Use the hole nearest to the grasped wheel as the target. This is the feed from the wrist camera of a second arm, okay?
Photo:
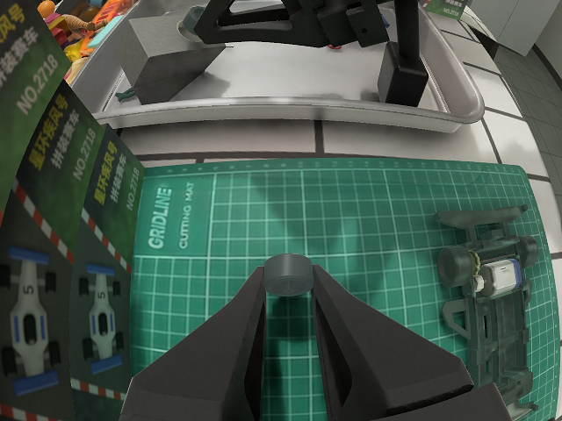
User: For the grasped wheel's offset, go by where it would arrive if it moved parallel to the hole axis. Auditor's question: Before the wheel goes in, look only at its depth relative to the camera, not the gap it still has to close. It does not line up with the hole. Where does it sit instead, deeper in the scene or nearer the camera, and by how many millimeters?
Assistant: Nearer the camera, 6.7 mm
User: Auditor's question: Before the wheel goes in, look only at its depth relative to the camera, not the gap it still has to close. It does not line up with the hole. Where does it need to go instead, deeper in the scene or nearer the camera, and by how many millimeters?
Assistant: Deeper in the scene, 6.7 mm
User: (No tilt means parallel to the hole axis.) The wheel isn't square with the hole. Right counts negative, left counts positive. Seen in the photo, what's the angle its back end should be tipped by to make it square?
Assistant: -4°
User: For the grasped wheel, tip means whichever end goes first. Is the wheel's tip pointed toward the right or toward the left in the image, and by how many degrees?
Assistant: Toward the right, 4°
